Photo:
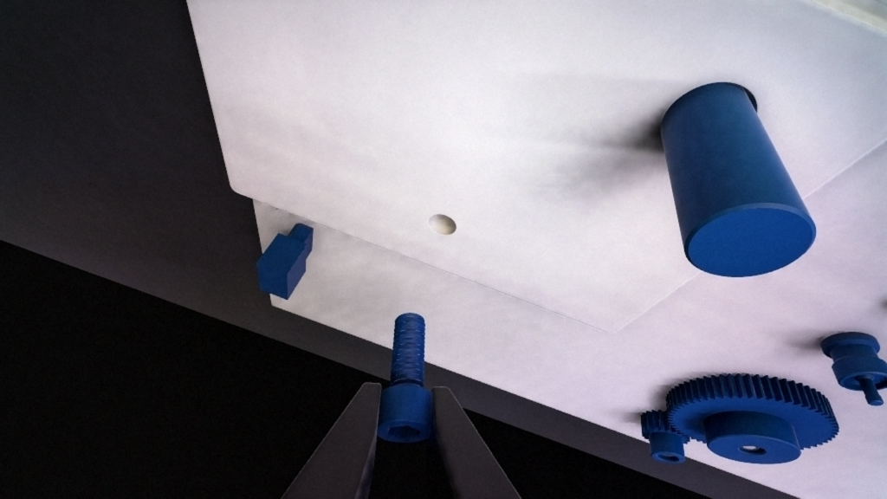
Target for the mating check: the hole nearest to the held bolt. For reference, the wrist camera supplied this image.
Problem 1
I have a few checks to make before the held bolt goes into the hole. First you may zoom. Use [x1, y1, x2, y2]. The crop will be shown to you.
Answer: [230, 150, 570, 490]
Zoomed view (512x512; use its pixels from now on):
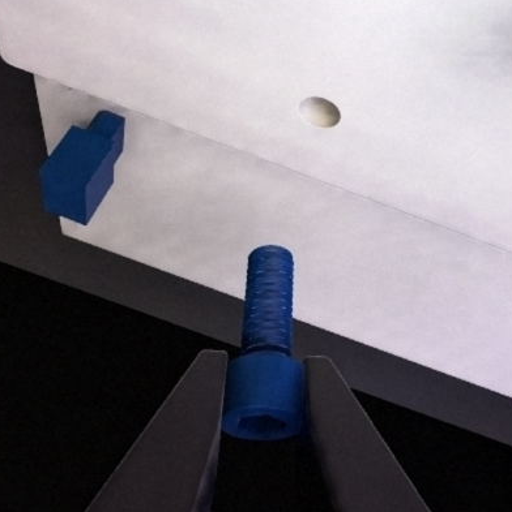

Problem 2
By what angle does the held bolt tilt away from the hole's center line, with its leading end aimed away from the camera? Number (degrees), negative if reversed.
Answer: 7

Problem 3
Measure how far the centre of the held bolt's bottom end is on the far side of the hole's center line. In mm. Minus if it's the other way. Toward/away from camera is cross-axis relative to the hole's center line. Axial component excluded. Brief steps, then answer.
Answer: Leading end at (271, 258), hole at (319, 113)
Gap along the axis ≈ 35.4 mm
Pushed straight in, it lands at (320, 119)
Its miss has a component of 5.4 px away from the camera
Scale that way ≈ 3.16 px/mm
Offset = 5.4 / 3.16 = 1.7 mm
So: 1.7

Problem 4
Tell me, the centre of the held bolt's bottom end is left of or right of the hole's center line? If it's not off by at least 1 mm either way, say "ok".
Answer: ok

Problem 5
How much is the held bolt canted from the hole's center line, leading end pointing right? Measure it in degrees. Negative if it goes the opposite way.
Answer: -14

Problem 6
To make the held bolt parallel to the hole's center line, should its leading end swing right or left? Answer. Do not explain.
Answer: right
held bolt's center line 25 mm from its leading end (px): (263, 401)
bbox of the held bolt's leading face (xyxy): [248, 245, 293, 271]
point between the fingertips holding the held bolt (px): (272, 366)
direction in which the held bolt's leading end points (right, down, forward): [-0.02, -0.71, 0.70]
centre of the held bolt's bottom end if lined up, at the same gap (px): (268, 252)
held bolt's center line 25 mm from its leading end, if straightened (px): (220, 399)
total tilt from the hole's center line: 16°
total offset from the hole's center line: 1.9 mm
